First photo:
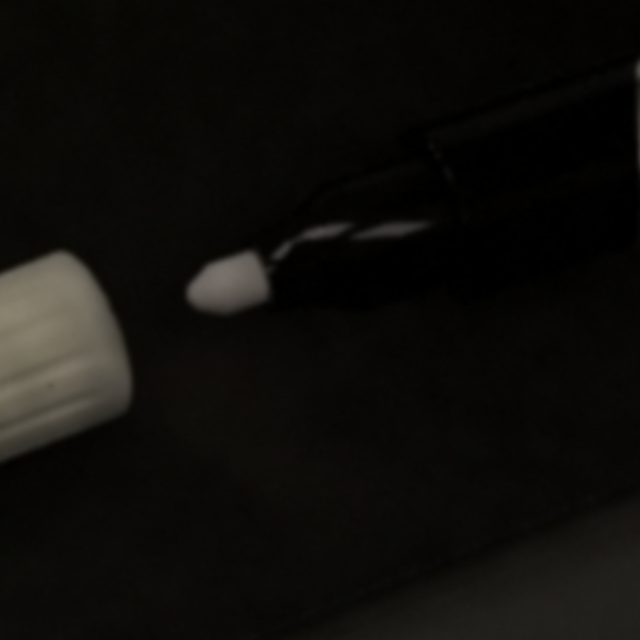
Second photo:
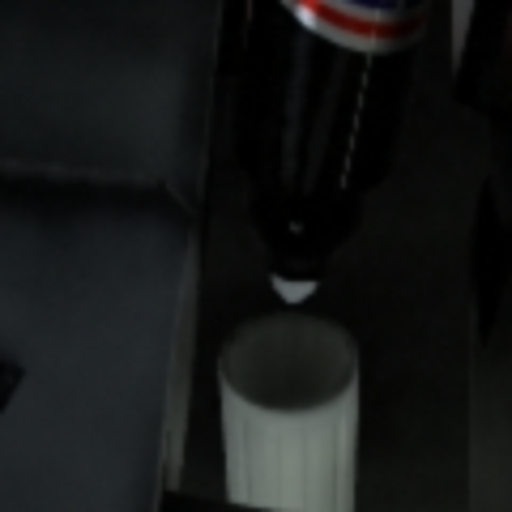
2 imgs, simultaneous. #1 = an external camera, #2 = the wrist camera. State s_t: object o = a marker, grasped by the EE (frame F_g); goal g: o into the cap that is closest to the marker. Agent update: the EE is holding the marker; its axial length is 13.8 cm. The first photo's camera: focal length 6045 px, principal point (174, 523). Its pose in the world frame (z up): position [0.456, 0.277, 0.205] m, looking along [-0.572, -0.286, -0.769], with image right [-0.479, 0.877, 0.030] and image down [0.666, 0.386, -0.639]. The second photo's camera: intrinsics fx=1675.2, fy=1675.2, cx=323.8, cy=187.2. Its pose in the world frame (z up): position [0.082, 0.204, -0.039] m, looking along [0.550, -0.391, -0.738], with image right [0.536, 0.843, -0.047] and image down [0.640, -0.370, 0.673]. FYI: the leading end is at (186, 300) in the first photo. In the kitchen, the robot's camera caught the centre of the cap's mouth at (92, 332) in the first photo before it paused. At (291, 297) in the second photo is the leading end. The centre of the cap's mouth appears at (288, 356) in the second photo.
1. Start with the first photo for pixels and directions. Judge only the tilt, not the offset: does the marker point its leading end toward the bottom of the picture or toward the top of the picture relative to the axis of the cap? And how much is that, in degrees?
3° up
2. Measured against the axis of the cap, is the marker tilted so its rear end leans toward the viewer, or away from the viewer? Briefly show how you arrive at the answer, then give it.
Leading end at (186, 300)
30 mm back along its center line: (534, 182)
If it were straight, that would be at (515, 171)
The difference has a component of 16.5 px toward the viewer
At about 5.0 px/mm, that's 16.5 / 5.0 = 3.3 mm
Its rear end leans asin(3.3 / 30) = 6° that way, so its leading end points away from the viewer
=> toward
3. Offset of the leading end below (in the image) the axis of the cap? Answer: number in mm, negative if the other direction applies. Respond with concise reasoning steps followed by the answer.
Leading end at (186, 300), cap at (92, 332)
Gap along the axis ≈ 8.2 mm
Pushed straight in, it lands at (94, 336)
Its miss has a component of 4.2 px toward the bottom of the picture
Scale that way ≈ 12.86 px/mm
Offset = 4.2 / 12.86 = 0.3 mm
=> +0.3
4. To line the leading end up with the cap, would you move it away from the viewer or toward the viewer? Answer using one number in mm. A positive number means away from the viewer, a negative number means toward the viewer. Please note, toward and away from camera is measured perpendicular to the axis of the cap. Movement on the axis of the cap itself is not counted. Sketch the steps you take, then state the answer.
The first photo: leading end at (186, 300), cap at (92, 332)
The second photo: leading end at (291, 297), cap at (288, 356)
Let g be the gap along the axis, d the offset away from the first photo's camera, and s the offset downward in the first photo
s ≈ 0.3 mm
In the first photo it looks 7.8 mm out along the axis: 0.95 g - 0.33 d = 7.8
In the second photo it looks 5.5 mm out along the axis: 0.67 g + 0.62 d + 0.41 s = 5.5
Solving: g = 8.2 mm, d = -0.1 mm
=> +0.1
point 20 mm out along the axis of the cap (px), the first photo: (315, 245)
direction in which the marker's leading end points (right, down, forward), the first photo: [-0.92, 0.32, -0.22]
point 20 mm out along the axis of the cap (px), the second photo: (286, 206)
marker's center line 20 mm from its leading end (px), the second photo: (312, 147)
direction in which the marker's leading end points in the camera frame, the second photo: [-0.10, 0.69, 0.72]
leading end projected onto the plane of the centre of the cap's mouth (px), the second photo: (292, 356)
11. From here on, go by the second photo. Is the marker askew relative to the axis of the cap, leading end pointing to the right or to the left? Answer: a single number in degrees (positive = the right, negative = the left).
-6
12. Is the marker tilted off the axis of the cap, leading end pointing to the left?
yes
